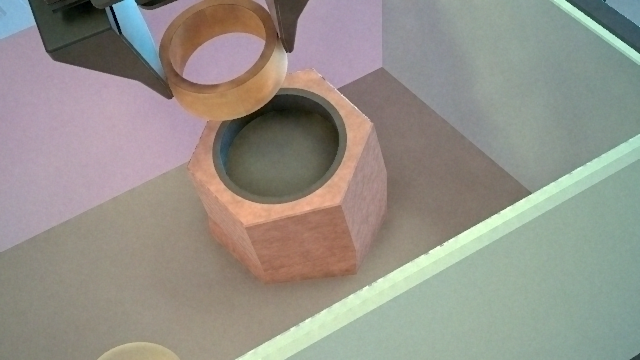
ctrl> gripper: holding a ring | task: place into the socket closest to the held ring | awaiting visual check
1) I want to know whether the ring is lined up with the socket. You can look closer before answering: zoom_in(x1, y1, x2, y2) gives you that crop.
zoom_in(100, 0, 410, 310)
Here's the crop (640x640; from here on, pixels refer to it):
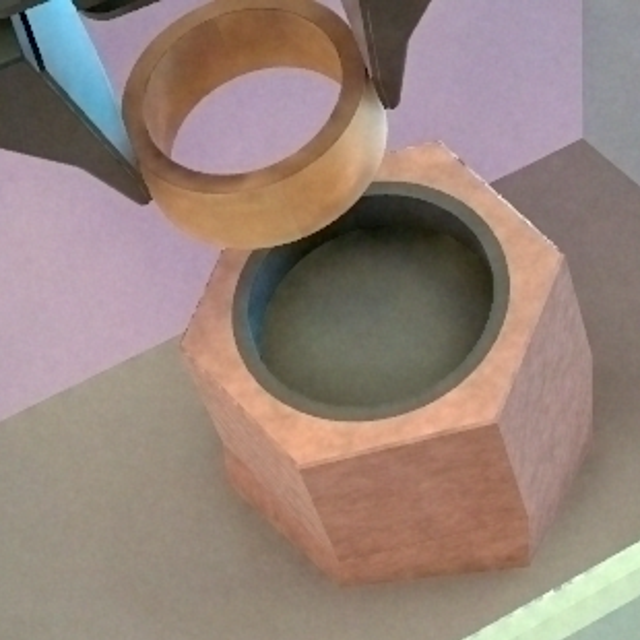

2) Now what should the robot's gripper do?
Swing the ring's rear end 2° closer to the camera, pivoting on its leading end. Shift the ring 7.1 mm right and 16.9 mm closer to the camera. Then push it straight in.

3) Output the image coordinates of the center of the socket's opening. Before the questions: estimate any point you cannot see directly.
[370, 298]

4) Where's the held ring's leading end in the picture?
[267, 147]

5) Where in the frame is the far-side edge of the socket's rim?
[333, 203]

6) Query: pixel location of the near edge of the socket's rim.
[407, 397]

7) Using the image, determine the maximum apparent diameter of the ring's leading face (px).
249

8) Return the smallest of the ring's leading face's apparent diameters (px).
192

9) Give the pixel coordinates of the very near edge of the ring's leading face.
[301, 240]

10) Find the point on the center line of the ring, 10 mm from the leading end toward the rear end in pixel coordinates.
[251, 111]

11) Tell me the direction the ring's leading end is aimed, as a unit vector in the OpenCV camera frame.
[0.21, 0.53, 0.82]

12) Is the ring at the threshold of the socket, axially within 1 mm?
No

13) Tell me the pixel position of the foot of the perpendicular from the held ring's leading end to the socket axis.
[337, 210]

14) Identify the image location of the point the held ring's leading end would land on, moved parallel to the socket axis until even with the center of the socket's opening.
[301, 236]

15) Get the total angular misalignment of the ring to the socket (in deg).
3
